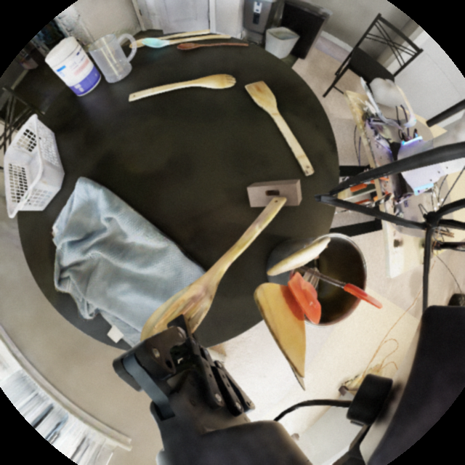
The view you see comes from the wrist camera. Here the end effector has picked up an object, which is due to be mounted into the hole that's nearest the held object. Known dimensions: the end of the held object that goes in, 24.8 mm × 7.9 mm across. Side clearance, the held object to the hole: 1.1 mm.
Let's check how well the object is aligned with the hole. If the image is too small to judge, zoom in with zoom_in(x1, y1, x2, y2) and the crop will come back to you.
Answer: zoom_in(220, 160, 320, 260)
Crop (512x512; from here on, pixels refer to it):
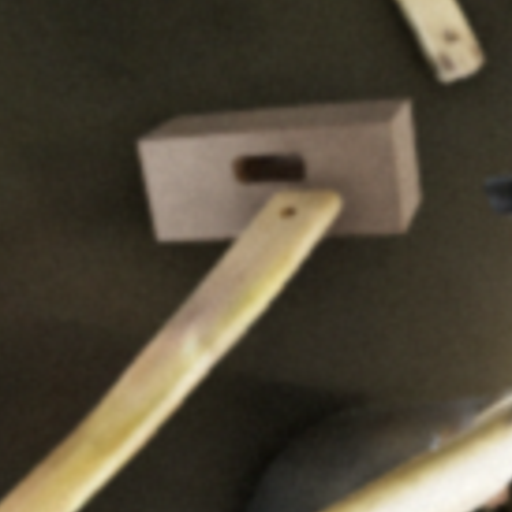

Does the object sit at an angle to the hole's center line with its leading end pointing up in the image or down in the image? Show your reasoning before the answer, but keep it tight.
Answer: Leading end at (311, 198)
50 mm back along its center line: (246, 273)
If it were straight, that would be at (268, 247)
The difference has a component of 31.7 px down in the image
At about 3.01 px/mm, that's 31.7 / 3.01 = 10.5 mm
Its rear end leans asin(10.5 / 50) = 12° that way, so its leading end points up in the image
=> up

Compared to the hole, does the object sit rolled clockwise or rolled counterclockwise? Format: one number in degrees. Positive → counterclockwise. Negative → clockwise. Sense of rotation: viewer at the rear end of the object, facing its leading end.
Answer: +1

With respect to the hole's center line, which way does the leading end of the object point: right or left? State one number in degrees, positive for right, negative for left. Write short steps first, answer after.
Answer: Leading end at (311, 198)
50 mm back along its center line: (246, 273)
If it were straight, that would be at (268, 247)
The difference has a component of 21.3 px left
At about 3.2 px/mm, that's 21.3 / 3.2 = 6.7 mm
Its rear end leans asin(6.7 / 50) = 8° that way, so its leading end points right
=> +8

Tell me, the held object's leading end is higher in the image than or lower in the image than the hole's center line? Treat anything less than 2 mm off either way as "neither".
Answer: lower

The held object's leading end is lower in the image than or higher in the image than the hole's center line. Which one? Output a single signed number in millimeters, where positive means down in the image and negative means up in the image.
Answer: +6.2

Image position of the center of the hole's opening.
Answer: (268, 168)

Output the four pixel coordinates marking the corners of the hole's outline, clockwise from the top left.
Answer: (230, 157), (303, 152), (307, 180), (235, 184)

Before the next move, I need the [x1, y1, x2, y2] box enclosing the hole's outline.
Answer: [230, 152, 307, 184]

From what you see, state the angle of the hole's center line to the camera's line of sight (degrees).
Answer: 24

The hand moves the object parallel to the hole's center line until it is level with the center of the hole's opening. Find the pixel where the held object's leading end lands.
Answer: (314, 194)
